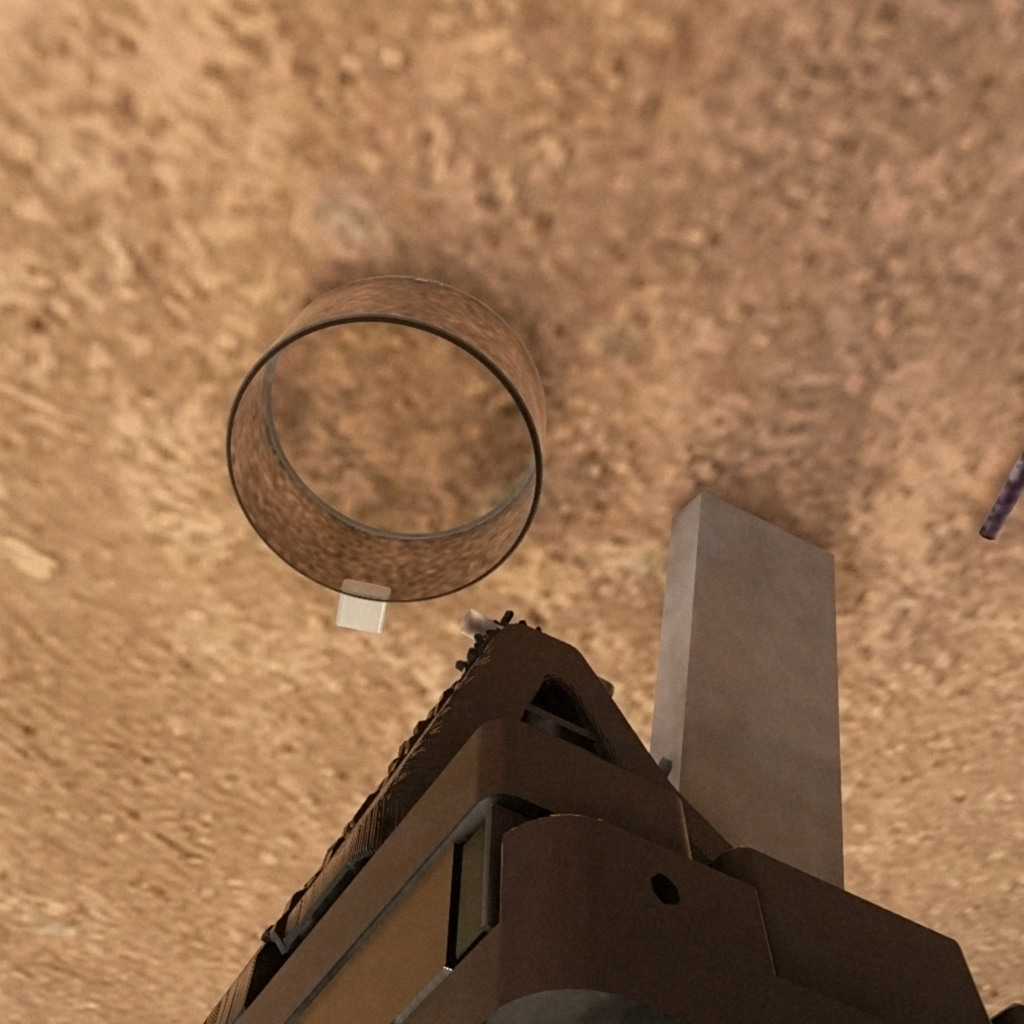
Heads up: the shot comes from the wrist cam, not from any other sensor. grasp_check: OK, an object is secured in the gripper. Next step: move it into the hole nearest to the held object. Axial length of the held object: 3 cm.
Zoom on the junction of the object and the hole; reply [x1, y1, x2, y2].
[520, 590, 730, 800]
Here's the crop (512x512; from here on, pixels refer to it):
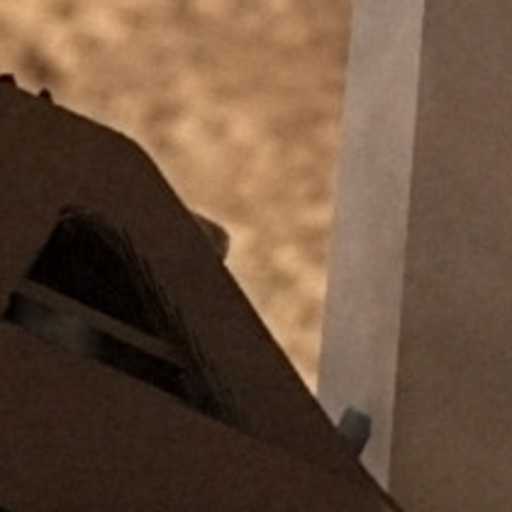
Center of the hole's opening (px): (351, 434)
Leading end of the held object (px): (215, 257)
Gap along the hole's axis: 0.0146 m
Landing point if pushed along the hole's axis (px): (382, 325)
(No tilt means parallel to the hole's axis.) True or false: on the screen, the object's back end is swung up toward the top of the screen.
True
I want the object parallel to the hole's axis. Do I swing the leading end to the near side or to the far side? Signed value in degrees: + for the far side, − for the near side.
+1
